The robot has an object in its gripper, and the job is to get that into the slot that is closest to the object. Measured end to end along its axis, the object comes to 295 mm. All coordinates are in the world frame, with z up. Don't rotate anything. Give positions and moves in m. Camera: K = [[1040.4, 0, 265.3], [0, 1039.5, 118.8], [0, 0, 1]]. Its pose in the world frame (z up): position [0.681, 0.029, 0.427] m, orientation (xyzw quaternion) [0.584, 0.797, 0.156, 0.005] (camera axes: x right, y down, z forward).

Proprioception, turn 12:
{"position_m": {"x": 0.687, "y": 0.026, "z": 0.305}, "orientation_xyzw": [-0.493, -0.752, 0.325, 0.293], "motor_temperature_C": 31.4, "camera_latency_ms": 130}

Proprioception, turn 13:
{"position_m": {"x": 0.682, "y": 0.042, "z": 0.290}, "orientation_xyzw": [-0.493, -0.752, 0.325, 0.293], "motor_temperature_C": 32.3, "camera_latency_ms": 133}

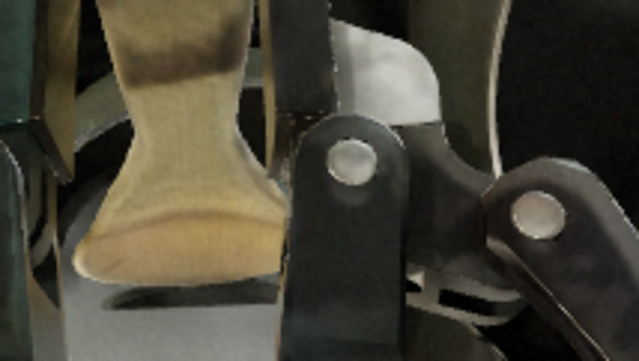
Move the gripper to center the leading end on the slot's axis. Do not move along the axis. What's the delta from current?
{"x": 0.001, "y": 0.004, "z": 0.001}
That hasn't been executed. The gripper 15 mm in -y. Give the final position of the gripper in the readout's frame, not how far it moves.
{"x": 0.682, "y": 0.027, "z": 0.290}
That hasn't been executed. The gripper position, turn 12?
{"x": 0.687, "y": 0.026, "z": 0.305}
